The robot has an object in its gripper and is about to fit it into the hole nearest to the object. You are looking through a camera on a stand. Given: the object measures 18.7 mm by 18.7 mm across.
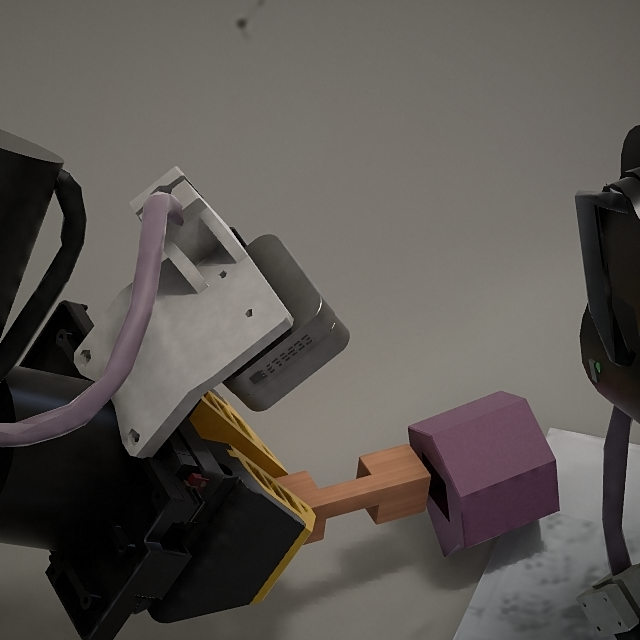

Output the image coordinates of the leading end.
(417, 477)
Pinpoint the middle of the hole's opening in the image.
(435, 486)
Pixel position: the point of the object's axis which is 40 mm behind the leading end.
(318, 503)
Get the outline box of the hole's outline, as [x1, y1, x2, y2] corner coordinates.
[421, 450, 450, 523]
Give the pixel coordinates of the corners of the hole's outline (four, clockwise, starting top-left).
(421, 450), (445, 483), (450, 523), (426, 490)
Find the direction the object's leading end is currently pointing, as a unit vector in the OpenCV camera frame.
[0.90, -0.21, 0.39]
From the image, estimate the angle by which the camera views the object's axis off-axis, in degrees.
66°
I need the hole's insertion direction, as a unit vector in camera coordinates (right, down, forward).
[0.91, -0.33, 0.24]
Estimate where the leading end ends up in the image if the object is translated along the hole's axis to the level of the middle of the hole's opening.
(428, 472)
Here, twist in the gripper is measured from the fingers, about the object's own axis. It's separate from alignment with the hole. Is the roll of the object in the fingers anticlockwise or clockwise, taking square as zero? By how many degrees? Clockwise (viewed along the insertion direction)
Anticlockwise, 1°
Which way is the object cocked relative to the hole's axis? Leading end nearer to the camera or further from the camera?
Further
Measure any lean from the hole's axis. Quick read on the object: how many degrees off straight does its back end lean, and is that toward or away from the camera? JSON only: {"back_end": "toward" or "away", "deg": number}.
{"back_end": "toward", "deg": 9}
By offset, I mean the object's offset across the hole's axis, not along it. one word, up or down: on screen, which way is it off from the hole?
up
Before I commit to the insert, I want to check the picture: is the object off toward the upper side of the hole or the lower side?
It's off toward the upper side in the picture.
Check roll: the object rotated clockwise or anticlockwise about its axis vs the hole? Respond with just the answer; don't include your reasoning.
Clockwise
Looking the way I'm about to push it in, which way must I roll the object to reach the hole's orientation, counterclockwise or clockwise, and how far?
Counterclockwise, 5°.
